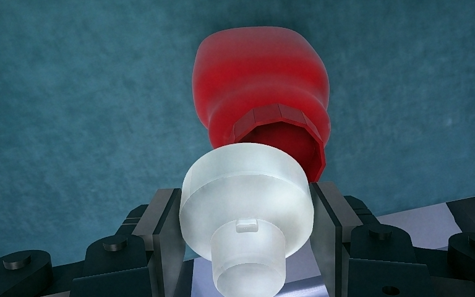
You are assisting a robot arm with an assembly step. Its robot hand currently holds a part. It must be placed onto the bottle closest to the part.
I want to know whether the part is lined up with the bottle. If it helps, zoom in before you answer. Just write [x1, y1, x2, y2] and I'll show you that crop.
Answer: [90, 27, 360, 297]
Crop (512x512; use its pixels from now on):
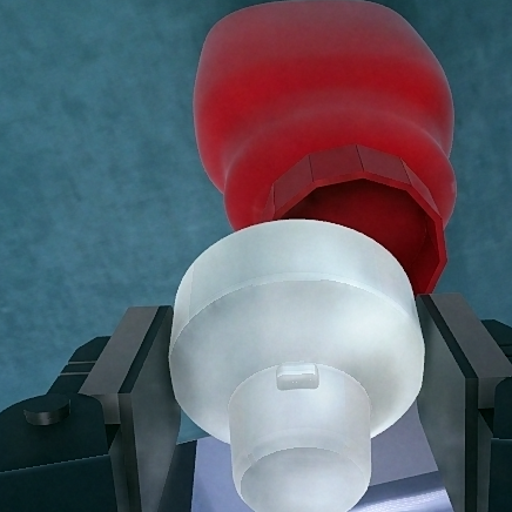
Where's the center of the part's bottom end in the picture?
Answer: (294, 313)
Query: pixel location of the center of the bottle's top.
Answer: (354, 257)
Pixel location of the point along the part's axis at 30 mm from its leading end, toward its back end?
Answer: (301, 454)
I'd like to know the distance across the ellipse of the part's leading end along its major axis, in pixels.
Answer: 239 px
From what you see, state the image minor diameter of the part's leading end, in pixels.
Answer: 175 px
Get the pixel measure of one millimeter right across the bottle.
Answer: 5.3
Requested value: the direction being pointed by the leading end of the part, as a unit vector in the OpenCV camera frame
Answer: [-0.02, -0.60, 0.80]
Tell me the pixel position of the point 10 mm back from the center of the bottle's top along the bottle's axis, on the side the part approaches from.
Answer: (360, 285)
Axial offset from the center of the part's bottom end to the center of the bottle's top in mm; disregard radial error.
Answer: 15.1 mm
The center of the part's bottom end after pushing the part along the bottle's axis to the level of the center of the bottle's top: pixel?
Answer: (290, 269)
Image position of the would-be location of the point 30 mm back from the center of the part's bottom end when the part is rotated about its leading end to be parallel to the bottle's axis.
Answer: (304, 429)
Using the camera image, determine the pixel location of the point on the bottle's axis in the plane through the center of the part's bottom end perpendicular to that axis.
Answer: (364, 300)
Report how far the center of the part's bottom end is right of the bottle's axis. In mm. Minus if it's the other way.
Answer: -12.3
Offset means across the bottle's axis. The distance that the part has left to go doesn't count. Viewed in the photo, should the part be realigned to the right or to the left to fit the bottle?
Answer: Right
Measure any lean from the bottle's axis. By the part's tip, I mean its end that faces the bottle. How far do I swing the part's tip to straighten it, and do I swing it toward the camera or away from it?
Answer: 9°, away from the camera
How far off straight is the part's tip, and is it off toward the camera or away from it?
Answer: 9°, toward the camera
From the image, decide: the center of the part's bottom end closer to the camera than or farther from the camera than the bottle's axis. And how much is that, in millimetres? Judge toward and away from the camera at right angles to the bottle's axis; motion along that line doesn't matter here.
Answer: Farther, 0.5 mm
